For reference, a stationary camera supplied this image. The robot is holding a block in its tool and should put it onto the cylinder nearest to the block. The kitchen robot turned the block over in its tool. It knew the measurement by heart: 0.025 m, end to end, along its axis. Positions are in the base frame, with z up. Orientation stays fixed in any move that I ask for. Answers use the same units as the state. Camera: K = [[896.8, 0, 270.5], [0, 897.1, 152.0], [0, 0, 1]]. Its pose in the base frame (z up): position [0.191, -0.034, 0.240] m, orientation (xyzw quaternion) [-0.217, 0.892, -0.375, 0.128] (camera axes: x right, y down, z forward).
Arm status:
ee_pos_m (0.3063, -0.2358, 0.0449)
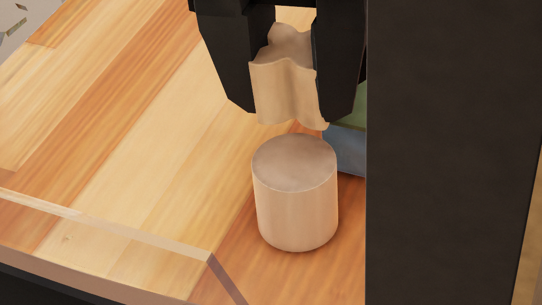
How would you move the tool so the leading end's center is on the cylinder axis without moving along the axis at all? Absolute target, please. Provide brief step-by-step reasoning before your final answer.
Now at (0.3063, -0.2358, 0.0449)
Move by (-0.0049, 0.0158, 0.0000)
x: 0.3063 - 0.0049 = 0.3014
y: -0.2358 + 0.0158 = -0.2200
z: 0.0449 + 0.0000 = 0.0449
Answer: (0.3014, -0.2200, 0.0449)
